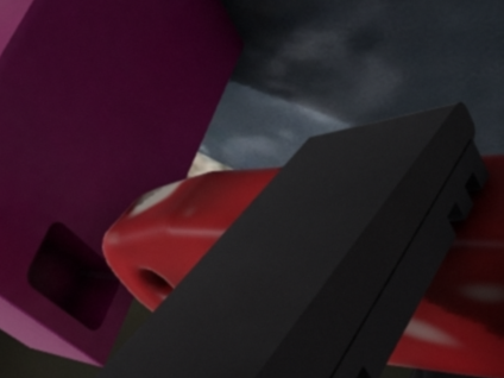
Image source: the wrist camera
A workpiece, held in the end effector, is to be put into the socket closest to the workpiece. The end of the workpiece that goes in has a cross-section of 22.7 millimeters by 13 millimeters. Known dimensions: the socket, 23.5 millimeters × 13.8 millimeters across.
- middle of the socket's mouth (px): [76, 278]
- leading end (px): [139, 257]
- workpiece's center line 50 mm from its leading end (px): [380, 266]
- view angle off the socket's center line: 44°
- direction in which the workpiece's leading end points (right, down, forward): [-0.53, -0.02, 0.85]
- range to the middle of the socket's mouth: 12.8 cm
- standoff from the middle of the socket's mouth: 16.2 mm
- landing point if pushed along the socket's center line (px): [77, 250]

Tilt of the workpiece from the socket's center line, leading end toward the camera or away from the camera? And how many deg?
away, 16°

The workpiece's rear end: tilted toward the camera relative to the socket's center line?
yes

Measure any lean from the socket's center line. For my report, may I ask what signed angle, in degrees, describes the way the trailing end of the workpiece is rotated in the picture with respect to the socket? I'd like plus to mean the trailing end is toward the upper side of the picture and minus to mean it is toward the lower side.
+2°

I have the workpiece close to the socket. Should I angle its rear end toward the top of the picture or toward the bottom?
Bottom

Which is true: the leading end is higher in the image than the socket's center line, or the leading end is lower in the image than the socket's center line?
higher

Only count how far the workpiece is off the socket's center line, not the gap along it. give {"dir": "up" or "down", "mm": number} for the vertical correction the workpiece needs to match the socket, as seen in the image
{"dir": "down", "mm": 5.3}

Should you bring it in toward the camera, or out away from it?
Out away from it

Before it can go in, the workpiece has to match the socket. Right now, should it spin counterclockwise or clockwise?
counterclockwise

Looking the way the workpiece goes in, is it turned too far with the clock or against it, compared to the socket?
With it
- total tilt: 17°
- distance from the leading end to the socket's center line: 5.4 mm
